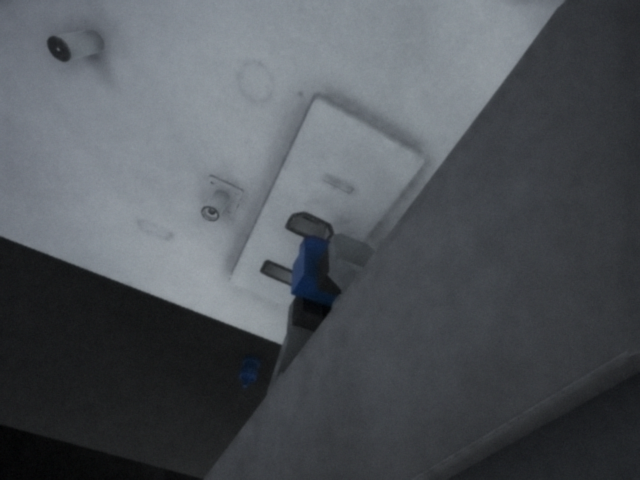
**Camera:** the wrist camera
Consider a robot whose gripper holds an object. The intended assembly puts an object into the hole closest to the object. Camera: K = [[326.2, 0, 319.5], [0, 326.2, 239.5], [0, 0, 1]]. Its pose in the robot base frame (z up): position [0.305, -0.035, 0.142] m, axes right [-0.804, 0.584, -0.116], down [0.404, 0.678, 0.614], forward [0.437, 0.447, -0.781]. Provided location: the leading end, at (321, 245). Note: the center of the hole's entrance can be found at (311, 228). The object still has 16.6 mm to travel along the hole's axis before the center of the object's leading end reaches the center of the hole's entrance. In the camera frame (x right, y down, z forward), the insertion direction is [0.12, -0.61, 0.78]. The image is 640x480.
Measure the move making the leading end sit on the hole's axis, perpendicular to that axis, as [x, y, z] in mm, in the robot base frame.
[7.4, -1.7, 0.0]
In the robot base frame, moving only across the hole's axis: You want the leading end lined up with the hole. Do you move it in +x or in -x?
+x
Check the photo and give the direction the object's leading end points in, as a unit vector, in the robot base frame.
[0.08, -0.10, -0.99]
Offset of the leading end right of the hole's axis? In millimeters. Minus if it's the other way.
6.3
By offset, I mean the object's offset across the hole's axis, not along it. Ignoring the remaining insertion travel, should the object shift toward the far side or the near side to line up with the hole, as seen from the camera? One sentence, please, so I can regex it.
It should shift toward the far side.
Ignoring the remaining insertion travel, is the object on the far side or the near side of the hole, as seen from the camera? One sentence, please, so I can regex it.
It is on the near side.
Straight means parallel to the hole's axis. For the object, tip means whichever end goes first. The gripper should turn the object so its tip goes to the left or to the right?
So the tip goes to the right.
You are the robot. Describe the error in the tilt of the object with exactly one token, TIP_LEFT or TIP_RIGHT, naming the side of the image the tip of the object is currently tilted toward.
TIP_LEFT
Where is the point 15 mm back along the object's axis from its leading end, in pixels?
(322, 270)
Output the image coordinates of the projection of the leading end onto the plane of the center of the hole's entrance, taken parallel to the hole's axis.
(325, 224)
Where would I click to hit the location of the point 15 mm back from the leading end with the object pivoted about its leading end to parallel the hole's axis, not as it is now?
(317, 269)
